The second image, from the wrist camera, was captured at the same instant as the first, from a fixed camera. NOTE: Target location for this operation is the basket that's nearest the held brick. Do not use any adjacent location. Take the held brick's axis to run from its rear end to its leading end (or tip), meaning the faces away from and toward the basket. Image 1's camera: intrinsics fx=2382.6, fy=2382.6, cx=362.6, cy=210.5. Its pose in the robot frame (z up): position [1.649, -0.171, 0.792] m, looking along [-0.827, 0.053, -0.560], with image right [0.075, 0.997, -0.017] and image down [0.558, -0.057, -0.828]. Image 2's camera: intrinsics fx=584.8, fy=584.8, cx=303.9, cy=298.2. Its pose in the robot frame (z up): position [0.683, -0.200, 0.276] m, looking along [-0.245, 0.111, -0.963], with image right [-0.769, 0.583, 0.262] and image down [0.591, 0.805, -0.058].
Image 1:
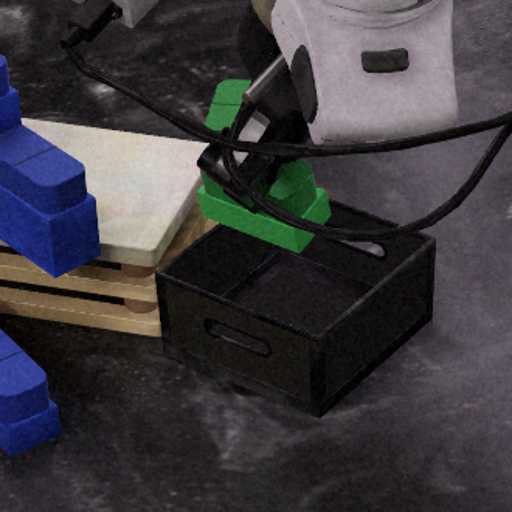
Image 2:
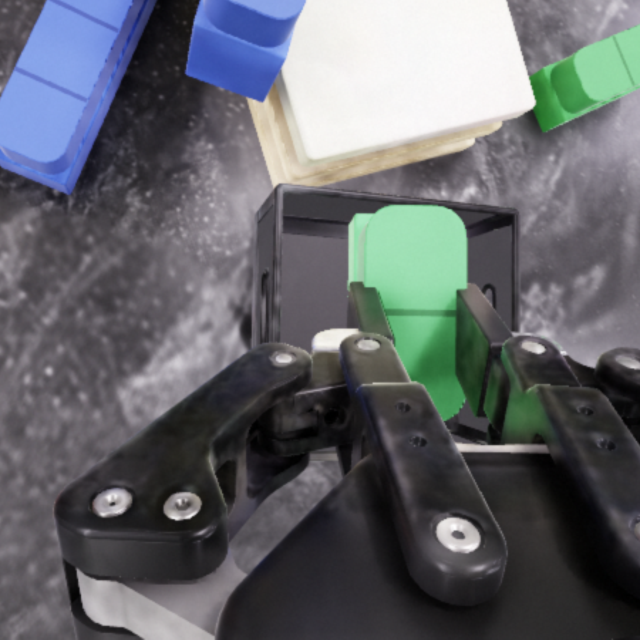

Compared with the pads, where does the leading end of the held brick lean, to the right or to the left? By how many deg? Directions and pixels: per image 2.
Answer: 0°
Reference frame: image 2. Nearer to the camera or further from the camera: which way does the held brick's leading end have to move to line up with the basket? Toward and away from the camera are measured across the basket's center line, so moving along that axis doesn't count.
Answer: Further
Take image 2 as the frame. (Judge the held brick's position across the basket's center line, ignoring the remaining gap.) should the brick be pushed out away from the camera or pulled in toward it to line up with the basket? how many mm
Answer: pushed out away from the camera, 21.1 mm
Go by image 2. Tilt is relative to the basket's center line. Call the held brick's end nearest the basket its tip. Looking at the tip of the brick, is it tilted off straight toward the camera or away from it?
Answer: Away
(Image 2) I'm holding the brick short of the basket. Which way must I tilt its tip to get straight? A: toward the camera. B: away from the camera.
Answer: A
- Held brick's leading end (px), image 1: (266, 215)
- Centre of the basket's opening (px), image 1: (297, 255)
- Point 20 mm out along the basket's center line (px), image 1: (295, 224)
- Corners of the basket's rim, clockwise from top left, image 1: (160, 272), (277, 181), (430, 238), (318, 336)
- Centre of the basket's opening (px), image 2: (404, 326)
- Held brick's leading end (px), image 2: (392, 315)
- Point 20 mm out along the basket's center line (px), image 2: (426, 326)
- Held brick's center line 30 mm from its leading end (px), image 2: (410, 313)
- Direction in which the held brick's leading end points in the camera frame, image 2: [-0.02, 0.05, 1.00]
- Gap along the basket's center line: 36.9 mm
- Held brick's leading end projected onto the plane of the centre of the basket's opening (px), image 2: (355, 318)
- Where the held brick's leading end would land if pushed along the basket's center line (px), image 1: (269, 272)
